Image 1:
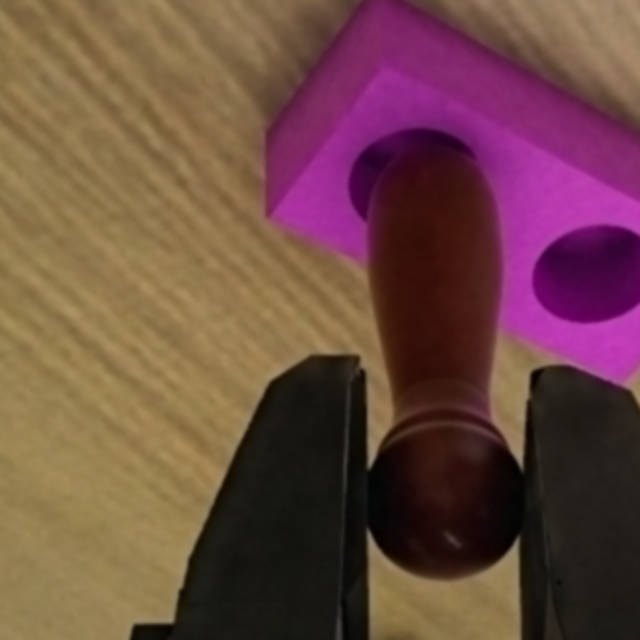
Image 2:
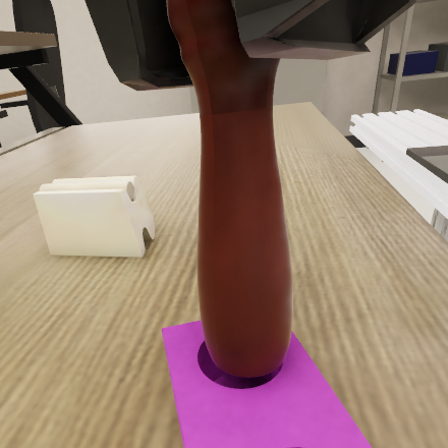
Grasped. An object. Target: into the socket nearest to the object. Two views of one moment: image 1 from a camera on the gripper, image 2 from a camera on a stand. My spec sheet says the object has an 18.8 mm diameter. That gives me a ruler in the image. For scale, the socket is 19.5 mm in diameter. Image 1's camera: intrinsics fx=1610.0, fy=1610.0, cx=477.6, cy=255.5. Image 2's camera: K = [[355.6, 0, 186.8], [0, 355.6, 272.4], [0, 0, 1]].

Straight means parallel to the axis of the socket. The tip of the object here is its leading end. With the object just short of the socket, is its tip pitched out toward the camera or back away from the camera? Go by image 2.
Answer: Out toward the camera
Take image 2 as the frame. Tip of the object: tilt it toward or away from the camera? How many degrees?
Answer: Away, 5°
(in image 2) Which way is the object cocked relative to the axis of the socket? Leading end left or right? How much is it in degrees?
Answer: right, 1°
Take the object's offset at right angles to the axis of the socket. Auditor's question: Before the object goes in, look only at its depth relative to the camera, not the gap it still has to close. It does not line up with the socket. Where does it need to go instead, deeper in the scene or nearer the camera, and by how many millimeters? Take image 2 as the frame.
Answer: Deeper in the scene, 1.5 mm
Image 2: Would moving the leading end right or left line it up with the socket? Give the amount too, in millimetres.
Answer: left, 1.7 mm
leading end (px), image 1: [432, 192]
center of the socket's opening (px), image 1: [415, 184]
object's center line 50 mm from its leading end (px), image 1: [442, 421]
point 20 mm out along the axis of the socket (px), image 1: [427, 271]
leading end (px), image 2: [247, 352]
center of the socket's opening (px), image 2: [239, 354]
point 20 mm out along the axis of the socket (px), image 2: [236, 281]
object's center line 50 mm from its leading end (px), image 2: [235, 103]
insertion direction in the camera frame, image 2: [0.11, 0.85, 0.52]
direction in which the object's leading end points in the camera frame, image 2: [0.11, 0.89, 0.44]
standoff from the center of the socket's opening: 2.0 mm
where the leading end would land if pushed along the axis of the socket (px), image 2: [247, 359]
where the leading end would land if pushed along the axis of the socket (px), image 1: [431, 184]
